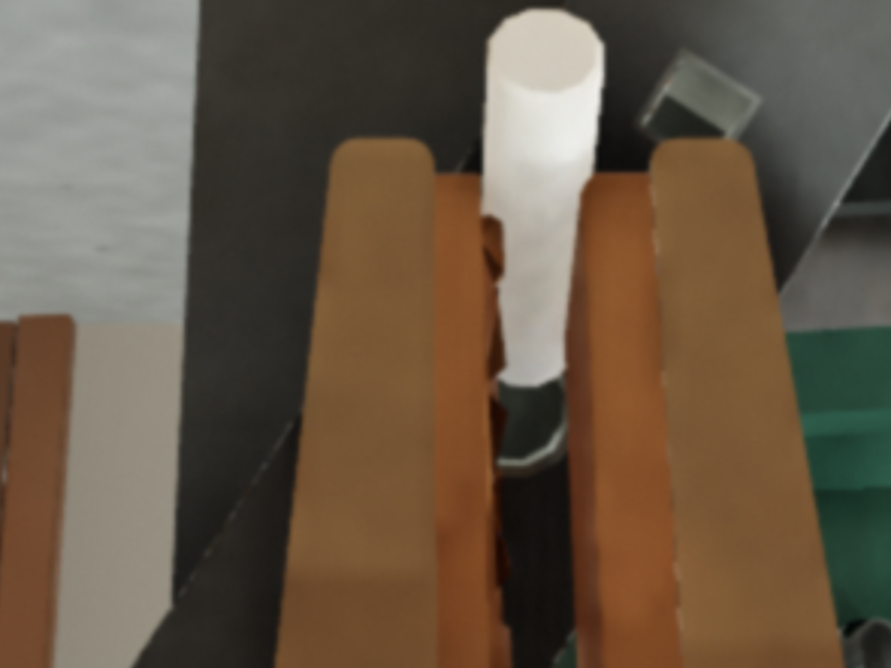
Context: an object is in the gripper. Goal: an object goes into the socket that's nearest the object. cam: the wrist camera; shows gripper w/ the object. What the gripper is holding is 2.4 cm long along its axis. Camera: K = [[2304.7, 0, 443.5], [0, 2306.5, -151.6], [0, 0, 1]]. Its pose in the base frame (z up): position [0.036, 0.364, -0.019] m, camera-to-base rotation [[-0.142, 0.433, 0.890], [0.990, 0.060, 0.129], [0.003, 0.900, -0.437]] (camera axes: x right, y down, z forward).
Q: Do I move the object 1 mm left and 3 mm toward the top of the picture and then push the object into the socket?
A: Not yet. That move goes the wrong way. Tilt the object's back end 28° toward the bottom of the picture, pivoting on its leading end. Move the object 1 mm left and 3 mm toward the bottom of the picture. Then push it straight in.

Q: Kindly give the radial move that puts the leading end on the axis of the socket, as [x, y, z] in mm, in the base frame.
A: [0.7, -0.5, 2.7]

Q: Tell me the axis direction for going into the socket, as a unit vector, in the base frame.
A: [0.96, 0.16, -0.21]

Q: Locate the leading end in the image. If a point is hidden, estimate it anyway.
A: [524, 345]

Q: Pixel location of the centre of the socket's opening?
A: [512, 404]

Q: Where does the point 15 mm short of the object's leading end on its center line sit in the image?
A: [537, 169]

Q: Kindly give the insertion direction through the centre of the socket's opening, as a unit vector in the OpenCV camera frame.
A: [0.02, 0.24, 0.97]

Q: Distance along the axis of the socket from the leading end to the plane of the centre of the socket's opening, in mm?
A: Hard to tell from nearly end-on: roughly 0 to 12 mm. A side view would help.

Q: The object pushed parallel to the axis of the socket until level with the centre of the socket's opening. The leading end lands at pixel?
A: [522, 349]

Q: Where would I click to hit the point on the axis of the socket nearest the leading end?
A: [513, 403]
